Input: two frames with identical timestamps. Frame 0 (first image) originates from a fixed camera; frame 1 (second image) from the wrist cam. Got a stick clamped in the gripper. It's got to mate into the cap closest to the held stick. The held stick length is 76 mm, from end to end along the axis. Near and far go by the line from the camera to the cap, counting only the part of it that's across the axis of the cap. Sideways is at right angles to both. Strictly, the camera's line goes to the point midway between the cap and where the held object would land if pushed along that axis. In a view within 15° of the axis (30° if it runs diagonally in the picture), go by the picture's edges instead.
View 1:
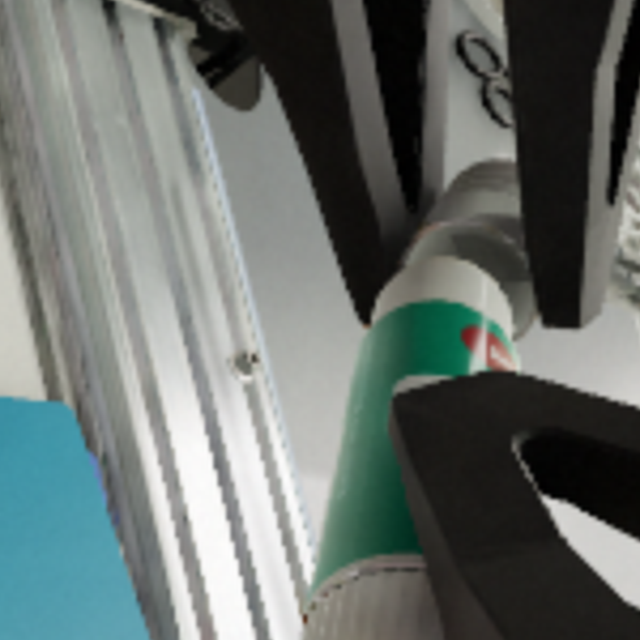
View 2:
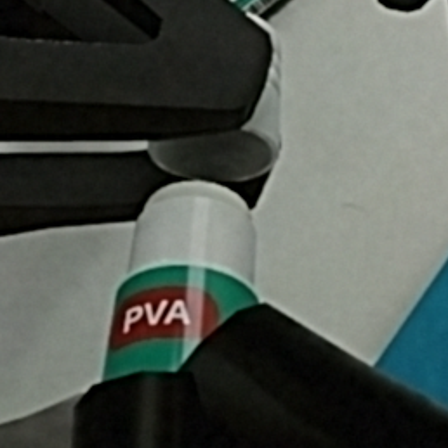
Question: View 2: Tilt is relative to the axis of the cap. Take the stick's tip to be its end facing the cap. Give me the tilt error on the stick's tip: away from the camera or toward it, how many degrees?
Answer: Away from the camera, 14°
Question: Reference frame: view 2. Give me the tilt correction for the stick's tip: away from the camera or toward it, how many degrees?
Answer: Toward the camera, 14°
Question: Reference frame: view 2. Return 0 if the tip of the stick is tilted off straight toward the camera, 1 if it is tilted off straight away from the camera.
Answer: 1
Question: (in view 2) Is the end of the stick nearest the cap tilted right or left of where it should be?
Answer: right
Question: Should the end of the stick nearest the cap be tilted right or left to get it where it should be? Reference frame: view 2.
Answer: left
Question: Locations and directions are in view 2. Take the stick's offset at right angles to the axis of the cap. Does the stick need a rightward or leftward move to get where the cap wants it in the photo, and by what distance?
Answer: Rightward, 2 mm
